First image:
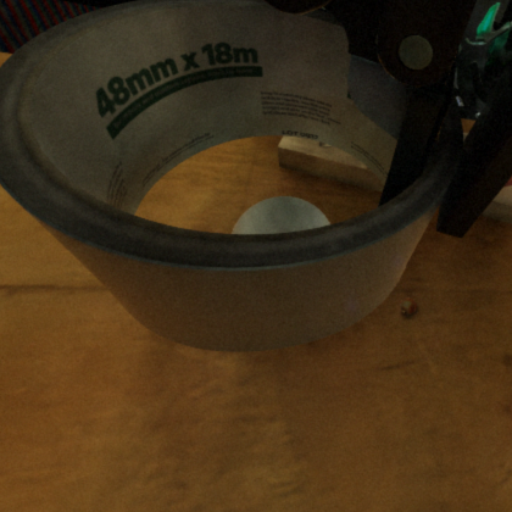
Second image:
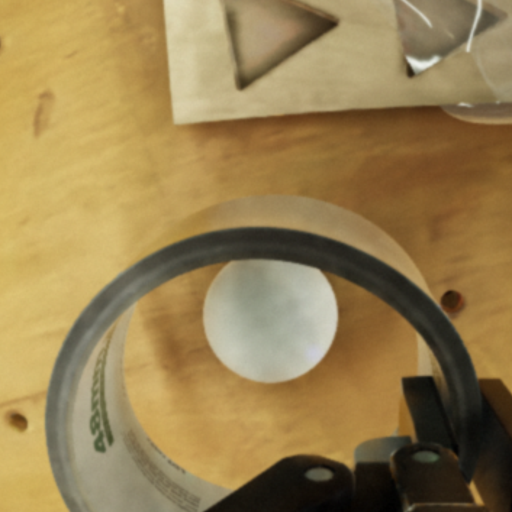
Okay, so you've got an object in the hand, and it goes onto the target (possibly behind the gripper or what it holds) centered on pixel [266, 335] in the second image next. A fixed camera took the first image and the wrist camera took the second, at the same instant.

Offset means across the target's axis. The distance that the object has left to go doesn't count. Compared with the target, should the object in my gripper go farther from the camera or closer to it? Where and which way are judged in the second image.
It should go closer to the camera.
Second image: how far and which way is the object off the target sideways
2 mm right
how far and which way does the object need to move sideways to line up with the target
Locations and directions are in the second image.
2 mm left
